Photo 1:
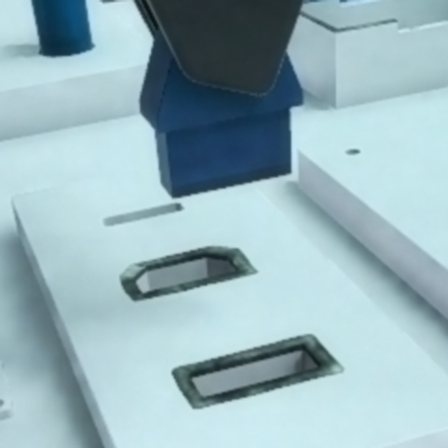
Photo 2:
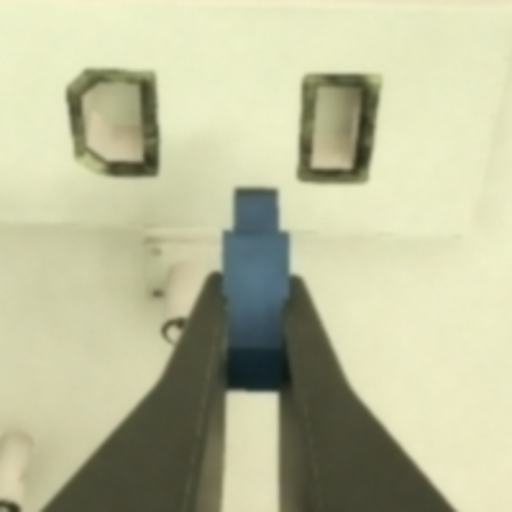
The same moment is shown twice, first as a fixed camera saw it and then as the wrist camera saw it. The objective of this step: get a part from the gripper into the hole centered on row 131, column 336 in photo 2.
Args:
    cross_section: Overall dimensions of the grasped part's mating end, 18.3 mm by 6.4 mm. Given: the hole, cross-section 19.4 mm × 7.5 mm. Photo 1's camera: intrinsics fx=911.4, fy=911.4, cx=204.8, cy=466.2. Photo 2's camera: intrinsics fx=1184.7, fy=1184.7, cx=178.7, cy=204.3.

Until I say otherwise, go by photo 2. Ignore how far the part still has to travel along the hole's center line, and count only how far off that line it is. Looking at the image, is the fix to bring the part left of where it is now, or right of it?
The fix is to bring it right.

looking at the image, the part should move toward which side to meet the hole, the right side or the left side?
the right side

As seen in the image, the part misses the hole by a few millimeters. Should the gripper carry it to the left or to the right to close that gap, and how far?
To the right, 12.8 mm

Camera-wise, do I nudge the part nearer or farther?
farther

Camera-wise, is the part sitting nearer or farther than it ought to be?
nearer
